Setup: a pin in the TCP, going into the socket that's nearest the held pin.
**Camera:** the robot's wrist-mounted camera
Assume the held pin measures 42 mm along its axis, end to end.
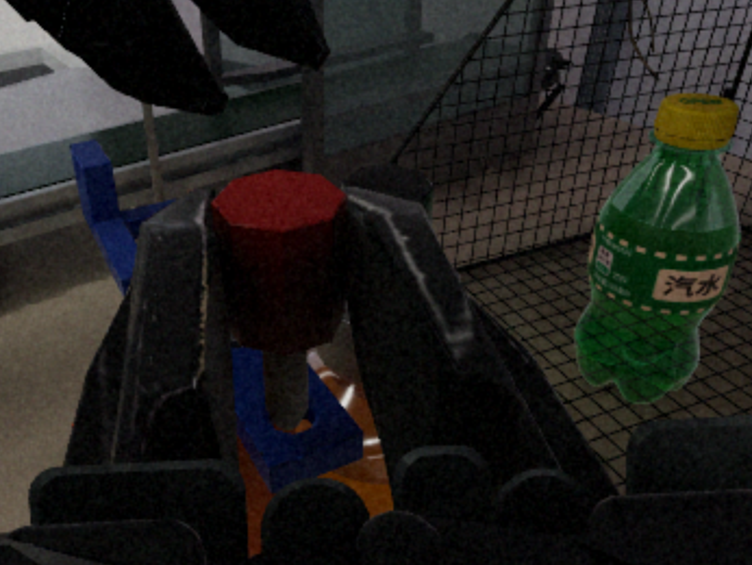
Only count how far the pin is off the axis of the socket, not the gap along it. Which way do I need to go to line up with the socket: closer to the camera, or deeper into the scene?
Deeper into the scene.
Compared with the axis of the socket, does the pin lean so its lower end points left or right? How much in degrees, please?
Left, 0.1°
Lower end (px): [287, 421]
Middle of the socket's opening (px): [291, 411]
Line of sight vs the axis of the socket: 45.7°
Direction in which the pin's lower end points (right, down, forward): [0.06, 0.86, 0.50]
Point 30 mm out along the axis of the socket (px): [286, 271]
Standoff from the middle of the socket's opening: 5.1 mm
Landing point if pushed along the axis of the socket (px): [288, 443]
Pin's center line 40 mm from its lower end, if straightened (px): [278, 208]
